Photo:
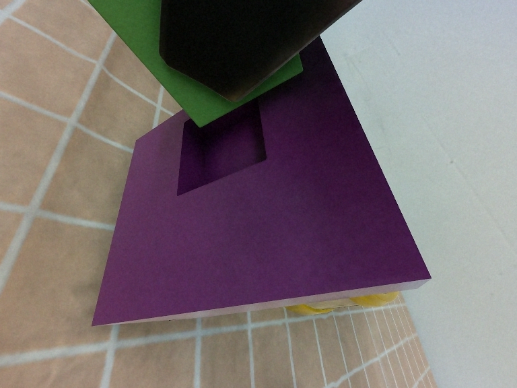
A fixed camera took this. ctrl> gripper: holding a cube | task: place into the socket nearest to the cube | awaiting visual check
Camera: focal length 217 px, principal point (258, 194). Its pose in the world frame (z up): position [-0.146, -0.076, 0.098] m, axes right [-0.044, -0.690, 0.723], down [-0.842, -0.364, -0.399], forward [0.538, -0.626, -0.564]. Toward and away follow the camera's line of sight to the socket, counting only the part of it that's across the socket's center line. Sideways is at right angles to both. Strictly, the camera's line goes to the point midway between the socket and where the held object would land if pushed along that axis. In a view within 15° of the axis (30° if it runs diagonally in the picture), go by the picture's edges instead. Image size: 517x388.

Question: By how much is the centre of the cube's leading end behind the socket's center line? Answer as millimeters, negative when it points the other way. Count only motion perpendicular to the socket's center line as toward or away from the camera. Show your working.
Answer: Leading end at (239, 75), socket at (216, 136)
Gap along the axis ≈ 6.3 mm
Pushed straight in, it lands at (250, 90)
Its miss has a component of 9.6 px away from the viewer
Scale that way ≈ 1.61 px/mm
Offset = 9.6 / 1.61 = 6.0 mm
So: 6.0

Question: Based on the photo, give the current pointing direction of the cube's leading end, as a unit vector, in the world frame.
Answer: [-0.02, -0.95, -0.32]

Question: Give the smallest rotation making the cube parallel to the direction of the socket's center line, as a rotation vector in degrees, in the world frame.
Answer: [-6, -2, 5]

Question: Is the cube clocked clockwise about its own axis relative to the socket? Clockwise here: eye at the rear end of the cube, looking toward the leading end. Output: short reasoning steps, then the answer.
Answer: Across its leading end, its midline runs from (198, 101) to (286, 47)
Matched to the socket, that would run from (198, 97) to (288, 51)
So it's rolled about 9° anticlockwise
So: No

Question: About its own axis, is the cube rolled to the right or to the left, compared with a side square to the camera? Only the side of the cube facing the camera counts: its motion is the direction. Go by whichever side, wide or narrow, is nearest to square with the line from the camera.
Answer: Left

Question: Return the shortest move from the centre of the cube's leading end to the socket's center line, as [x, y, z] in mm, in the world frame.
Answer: [-13.9, 2.4, -14.9]

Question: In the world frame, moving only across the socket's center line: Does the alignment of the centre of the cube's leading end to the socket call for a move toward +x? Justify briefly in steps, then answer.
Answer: Move to the right ≈ -19.6 mm, along [0.43, -0.17, 0.88]
Move away from the viewer ≈ -6.0 mm, along [0.90, 0.16, -0.41]
x: -19.6 × 0.43 + -6.0 × 0.9 = -13.8 mm
So: No

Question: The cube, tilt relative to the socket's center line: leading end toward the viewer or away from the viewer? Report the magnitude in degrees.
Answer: Toward, 2°

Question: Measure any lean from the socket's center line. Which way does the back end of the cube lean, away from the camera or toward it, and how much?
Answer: Away from the camera, 2 degrees.

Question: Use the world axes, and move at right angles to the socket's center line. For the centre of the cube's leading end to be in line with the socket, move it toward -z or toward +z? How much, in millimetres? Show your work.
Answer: Move to the right ≈ -19.6 mm, along [0.43, -0.17, 0.88]
Move away from the viewer ≈ -6.0 mm, along [0.90, 0.16, -0.41]
z: -19.6 × 0.88 + -6.0 × -0.41 = -14.8 mm
So: -z, 14.8 mm

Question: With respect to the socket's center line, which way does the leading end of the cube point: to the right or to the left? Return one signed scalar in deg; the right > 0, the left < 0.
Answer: -8

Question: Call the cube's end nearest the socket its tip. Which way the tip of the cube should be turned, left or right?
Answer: It should be turned to the right.
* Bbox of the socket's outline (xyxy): [176, 77, 266, 199]
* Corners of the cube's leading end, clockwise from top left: (196, 78), (273, 29), (304, 71), (199, 131)
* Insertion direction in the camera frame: [0.51, 0.38, 0.77]
